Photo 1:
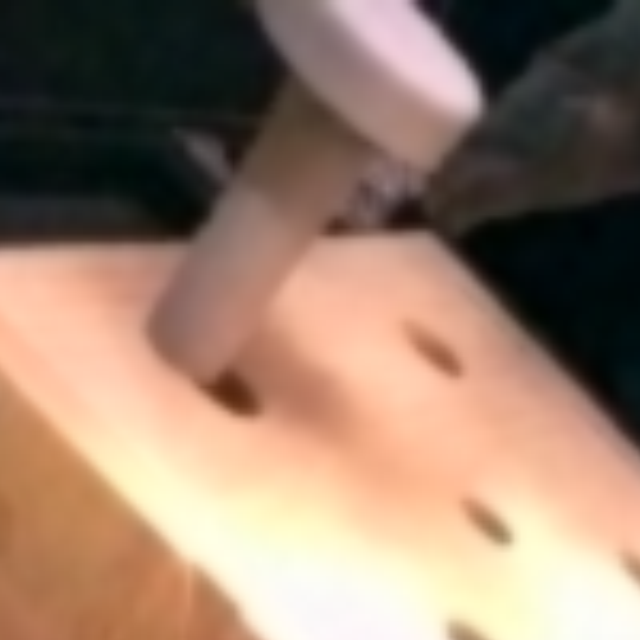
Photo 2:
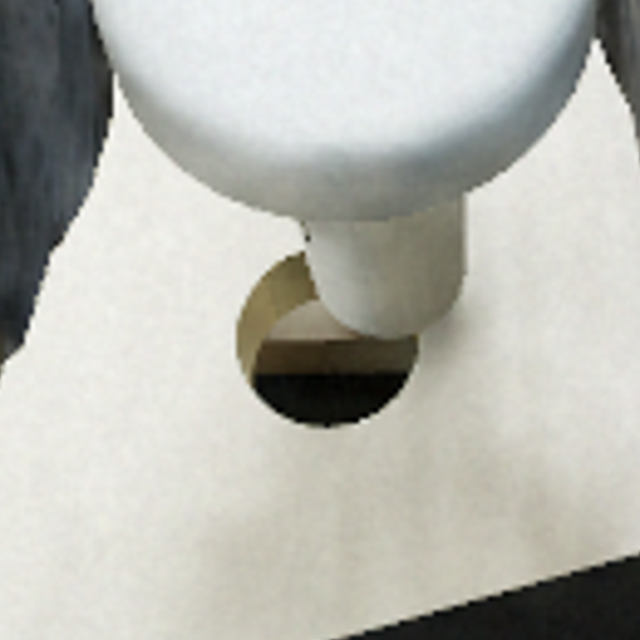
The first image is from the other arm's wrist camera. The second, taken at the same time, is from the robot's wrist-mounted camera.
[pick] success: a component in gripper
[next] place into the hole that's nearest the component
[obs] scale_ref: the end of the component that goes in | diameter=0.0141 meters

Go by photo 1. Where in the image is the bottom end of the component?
(179, 352)
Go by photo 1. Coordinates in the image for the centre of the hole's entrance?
(218, 380)
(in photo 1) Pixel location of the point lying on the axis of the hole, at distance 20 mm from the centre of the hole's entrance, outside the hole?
(291, 273)
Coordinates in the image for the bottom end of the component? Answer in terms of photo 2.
(389, 266)
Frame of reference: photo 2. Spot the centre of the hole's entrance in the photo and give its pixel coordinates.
(327, 335)
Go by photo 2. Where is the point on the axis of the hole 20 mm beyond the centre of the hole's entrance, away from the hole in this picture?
(305, 245)
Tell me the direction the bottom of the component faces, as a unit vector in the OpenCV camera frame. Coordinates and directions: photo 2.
[0.12, 0.58, 0.81]
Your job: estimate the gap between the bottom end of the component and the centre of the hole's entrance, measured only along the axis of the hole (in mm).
1
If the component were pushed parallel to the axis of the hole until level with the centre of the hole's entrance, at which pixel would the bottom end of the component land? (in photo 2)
(390, 270)
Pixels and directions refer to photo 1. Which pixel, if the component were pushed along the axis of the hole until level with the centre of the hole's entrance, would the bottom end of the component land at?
(176, 357)
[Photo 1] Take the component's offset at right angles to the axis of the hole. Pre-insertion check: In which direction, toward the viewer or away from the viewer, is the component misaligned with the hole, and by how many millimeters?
Toward the viewer, 4 mm
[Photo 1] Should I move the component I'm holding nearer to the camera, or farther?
I should move it farther.
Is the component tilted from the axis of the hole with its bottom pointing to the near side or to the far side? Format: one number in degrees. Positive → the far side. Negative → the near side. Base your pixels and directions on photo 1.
1
